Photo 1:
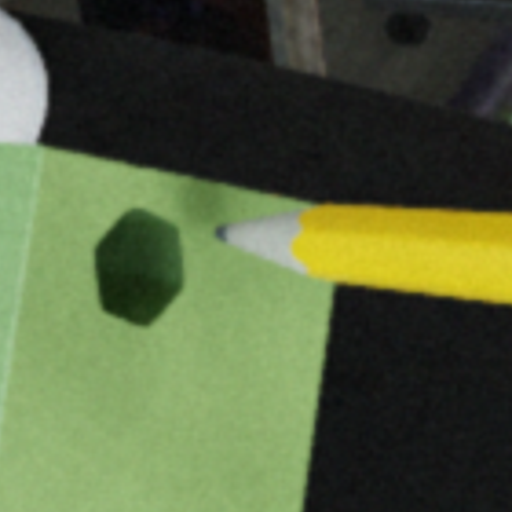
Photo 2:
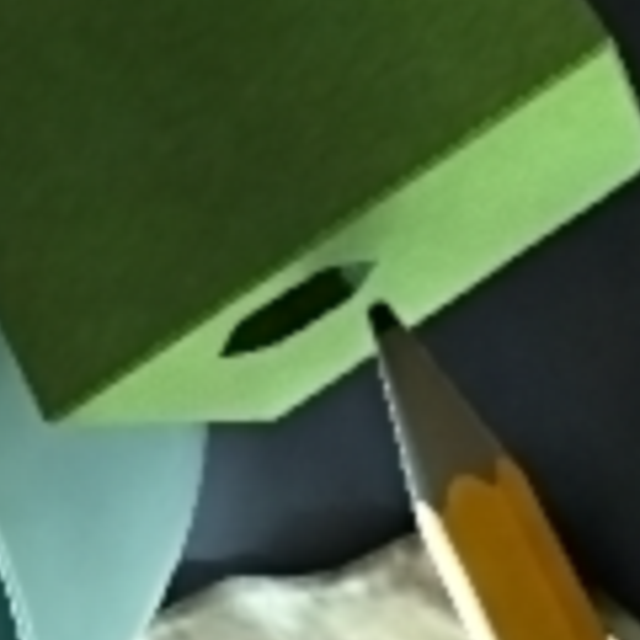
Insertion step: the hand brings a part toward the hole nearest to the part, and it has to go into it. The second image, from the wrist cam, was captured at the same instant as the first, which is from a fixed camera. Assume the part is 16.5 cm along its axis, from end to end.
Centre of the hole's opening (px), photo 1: (140, 267)
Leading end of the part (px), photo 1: (218, 232)
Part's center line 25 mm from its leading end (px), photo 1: (415, 250)
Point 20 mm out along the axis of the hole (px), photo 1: (286, 294)
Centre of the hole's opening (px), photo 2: (299, 308)
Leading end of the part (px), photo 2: (374, 304)
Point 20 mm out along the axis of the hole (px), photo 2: (431, 542)
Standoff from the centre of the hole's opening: 0.004 m
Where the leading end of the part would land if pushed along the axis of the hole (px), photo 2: (345, 254)
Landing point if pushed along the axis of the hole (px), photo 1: (189, 228)
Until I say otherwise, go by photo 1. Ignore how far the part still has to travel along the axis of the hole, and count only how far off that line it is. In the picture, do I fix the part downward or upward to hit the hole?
Fix it downward in the picture.
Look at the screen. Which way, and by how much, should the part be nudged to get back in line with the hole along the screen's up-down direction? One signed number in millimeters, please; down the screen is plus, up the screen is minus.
+5 mm
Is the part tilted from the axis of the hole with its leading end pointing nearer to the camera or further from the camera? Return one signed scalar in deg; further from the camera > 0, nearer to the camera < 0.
4
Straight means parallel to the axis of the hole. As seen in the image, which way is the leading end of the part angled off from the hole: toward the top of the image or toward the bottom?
bottom
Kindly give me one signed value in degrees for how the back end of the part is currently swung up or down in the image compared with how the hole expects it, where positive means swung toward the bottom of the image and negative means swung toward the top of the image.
-2°
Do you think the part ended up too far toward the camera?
No
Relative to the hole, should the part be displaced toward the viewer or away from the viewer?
Toward the viewer
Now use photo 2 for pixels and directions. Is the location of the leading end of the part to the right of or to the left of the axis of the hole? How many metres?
Right, 0.005 m
